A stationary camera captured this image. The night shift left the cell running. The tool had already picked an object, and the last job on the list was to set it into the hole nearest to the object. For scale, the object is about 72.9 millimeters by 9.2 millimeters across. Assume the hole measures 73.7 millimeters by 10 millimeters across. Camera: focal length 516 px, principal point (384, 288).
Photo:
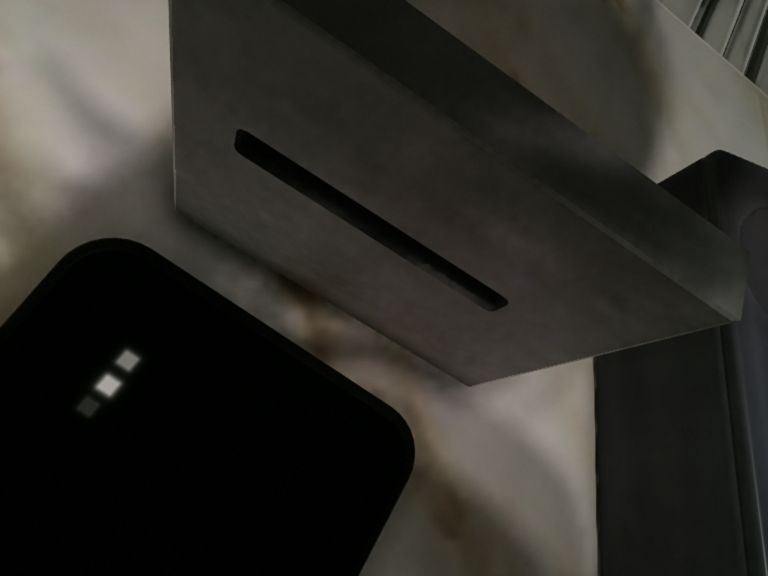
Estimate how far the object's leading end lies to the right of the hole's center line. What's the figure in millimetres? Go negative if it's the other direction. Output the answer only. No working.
-6.6
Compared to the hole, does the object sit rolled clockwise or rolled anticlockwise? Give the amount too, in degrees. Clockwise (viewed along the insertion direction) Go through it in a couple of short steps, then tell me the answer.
Across its leading end, its midline runs from (126, 235) to (407, 419)
Matched to the hole, that would run from (128, 237) to (411, 420)
So it's rolled about 3° clockwise
Final answer: 3° clockwise
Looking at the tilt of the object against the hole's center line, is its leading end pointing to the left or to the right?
right
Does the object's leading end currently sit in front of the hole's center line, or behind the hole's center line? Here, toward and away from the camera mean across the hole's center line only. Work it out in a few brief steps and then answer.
Leading end at (276, 333), hole at (374, 227)
Gap along the axis ≈ 35.7 mm
Pushed straight in, it lands at (358, 196)
Its miss has a component of 17.8 px toward the viewer
Scale that way ≈ 2.33 px/mm
Offset = 17.8 / 2.33 = 7.6 mm
Final answer: in front
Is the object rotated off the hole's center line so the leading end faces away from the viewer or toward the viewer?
toward
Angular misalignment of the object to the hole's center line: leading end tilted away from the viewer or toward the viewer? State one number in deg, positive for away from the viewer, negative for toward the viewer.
-7
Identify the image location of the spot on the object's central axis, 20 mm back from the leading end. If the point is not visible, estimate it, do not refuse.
(212, 427)
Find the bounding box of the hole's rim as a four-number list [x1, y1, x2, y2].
[233, 125, 512, 313]
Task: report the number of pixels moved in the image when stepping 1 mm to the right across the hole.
4.3
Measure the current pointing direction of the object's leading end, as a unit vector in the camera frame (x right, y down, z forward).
[0.50, -0.81, 0.32]
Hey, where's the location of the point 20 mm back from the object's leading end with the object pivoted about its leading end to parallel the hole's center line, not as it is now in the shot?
(217, 430)
